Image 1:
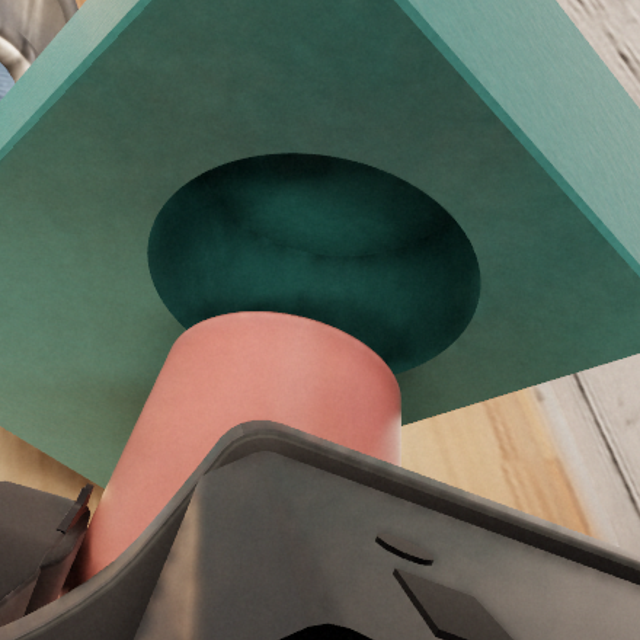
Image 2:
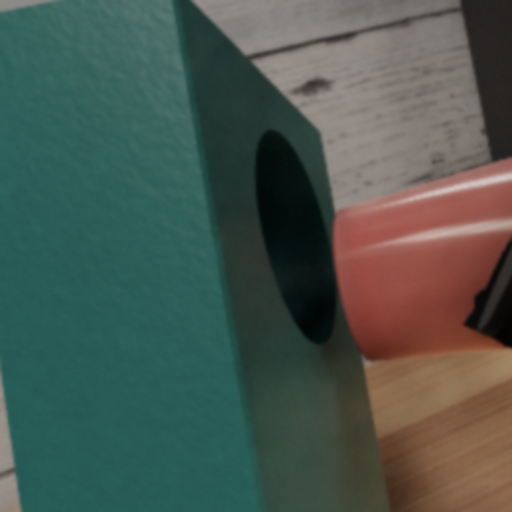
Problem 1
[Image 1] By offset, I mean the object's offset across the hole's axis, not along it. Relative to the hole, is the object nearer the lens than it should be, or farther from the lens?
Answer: Farther
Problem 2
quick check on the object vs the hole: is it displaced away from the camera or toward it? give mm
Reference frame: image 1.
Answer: away from the camera, 13.3 mm
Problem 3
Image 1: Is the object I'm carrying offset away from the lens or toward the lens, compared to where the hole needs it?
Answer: It's offset away from the lens.
